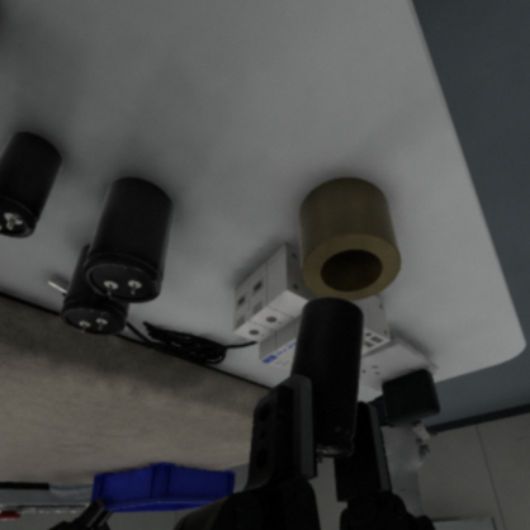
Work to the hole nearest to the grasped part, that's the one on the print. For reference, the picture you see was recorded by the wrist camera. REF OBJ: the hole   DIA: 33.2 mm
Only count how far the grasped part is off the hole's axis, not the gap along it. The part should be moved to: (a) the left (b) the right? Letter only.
b
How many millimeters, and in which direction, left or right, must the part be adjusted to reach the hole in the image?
11.7 mm, right
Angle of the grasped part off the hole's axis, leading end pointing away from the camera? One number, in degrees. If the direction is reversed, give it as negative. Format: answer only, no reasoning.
-1
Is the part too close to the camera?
Yes.
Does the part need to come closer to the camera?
No.
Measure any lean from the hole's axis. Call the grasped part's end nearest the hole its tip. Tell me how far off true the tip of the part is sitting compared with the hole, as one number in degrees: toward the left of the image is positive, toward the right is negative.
-11°
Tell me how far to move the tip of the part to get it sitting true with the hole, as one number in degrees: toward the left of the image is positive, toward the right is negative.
11°
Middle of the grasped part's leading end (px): [333, 314]
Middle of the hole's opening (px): [351, 272]
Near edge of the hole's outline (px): [349, 249]
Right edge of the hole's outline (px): [382, 268]
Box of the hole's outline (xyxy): [320, 249, 382, 291]
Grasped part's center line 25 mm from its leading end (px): [327, 362]
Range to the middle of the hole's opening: 18.4 cm
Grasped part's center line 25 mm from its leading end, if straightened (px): [338, 361]
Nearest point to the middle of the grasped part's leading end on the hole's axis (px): [358, 319]
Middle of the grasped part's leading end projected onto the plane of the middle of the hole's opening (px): [328, 265]
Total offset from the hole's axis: 14.0 mm
